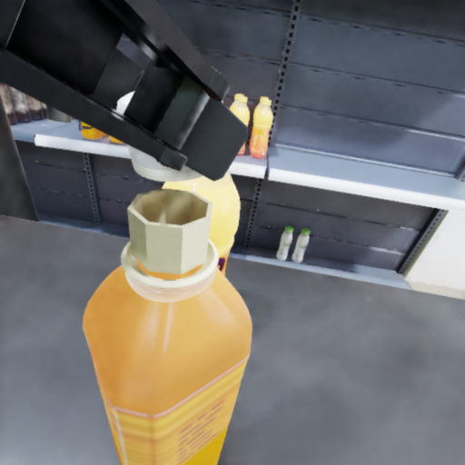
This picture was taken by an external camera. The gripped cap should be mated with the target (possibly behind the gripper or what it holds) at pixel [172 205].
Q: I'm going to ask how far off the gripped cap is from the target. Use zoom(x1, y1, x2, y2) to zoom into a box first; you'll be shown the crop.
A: zoom(80, 100, 230, 250)
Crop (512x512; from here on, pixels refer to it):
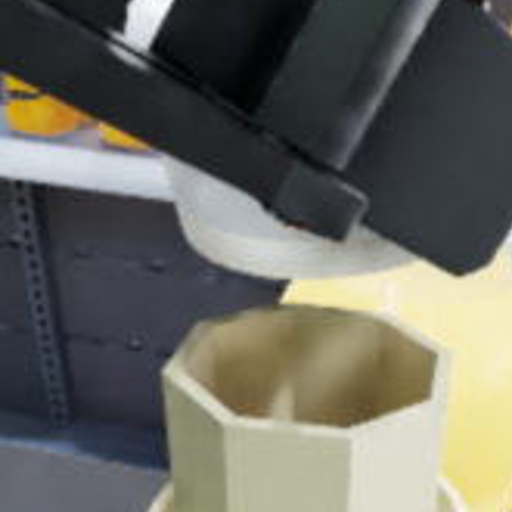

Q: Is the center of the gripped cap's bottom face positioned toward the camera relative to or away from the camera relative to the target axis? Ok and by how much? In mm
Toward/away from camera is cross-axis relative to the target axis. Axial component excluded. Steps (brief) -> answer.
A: Bottom at (344, 201), target at (316, 361)
Gap along the axis ≈ 9.4 mm
Pushed straight on, it lands at (341, 285)
Its miss has a component of 76.5 px away from the camera
Scale that way ≈ 4.28 px/mm
Offset = 76.5 / 4.28 = 17.9 mm
Final answer: Away, 17.9 mm

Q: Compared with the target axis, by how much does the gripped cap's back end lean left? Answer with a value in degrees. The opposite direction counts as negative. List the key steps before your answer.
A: Bottom at (344, 201)
10 mm back along its center line: (327, 104)
If it were straight, that would be at (347, 101)
The difference has a component of 19.8 px left
At about 10.56 px/mm, that's 19.8 / 10.56 = 1.9 mm
Its back end leans asin(1.9 / 10) = 11° that way, so its bottom points right
Final answer: 11

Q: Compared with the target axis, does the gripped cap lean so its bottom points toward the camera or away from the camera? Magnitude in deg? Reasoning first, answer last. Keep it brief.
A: If it were straight, the gripped cap would be seen about 72° from end-on
It's seen about 65° from end-on
Its back end leans 72 - 65 = 7° toward the camera, so its bottom points away from the camera
Final answer: Away, 7 deg

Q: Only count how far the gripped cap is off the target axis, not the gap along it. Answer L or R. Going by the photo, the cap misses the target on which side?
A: R
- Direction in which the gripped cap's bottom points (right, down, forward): [0.03, 0.75, 0.66]
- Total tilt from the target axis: 13 deg
